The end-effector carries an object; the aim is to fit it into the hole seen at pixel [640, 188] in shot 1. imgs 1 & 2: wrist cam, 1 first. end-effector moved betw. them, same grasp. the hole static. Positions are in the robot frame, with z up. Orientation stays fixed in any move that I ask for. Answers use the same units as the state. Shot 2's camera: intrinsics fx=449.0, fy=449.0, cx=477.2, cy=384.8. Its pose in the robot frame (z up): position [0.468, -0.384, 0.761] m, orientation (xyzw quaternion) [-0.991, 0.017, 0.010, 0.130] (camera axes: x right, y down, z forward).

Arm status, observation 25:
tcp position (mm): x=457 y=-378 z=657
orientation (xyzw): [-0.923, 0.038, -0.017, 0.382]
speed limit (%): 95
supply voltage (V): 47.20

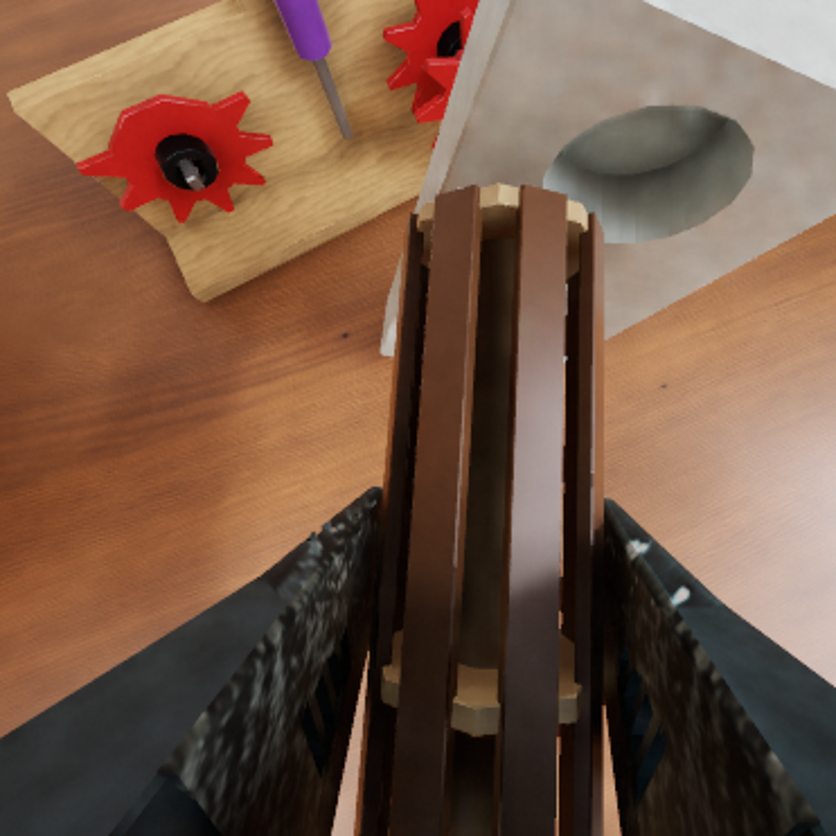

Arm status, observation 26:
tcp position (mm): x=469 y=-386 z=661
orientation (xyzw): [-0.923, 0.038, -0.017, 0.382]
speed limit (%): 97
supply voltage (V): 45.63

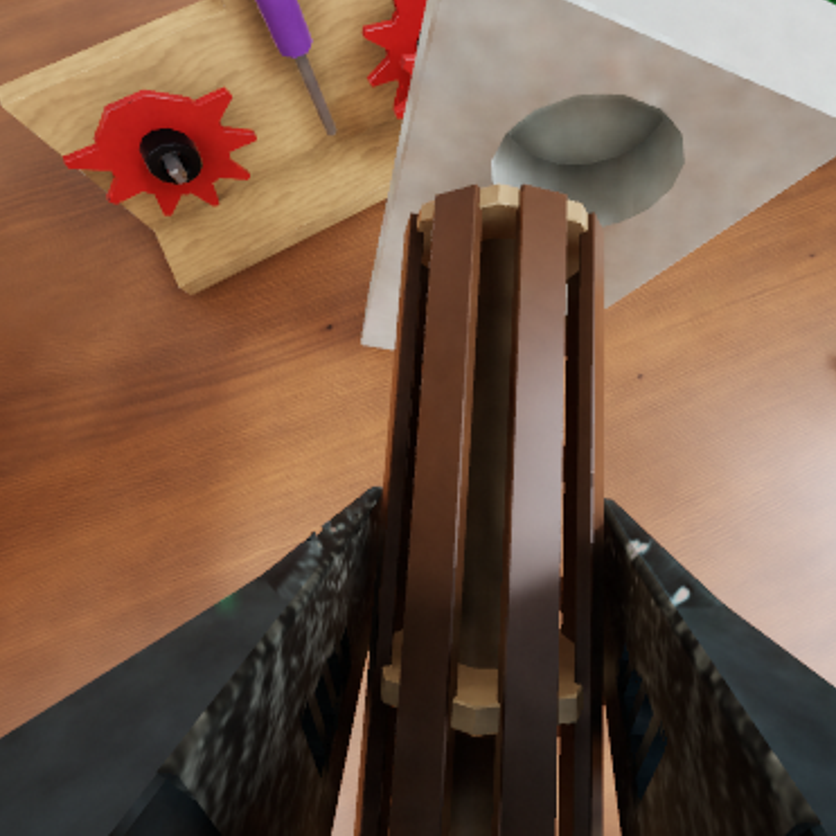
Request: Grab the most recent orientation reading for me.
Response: [-0.923, 0.038, -0.017, 0.382]
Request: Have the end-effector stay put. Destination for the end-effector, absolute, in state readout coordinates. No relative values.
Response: x=469 y=-386 z=661
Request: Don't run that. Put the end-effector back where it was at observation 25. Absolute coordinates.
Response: x=457 y=-378 z=657
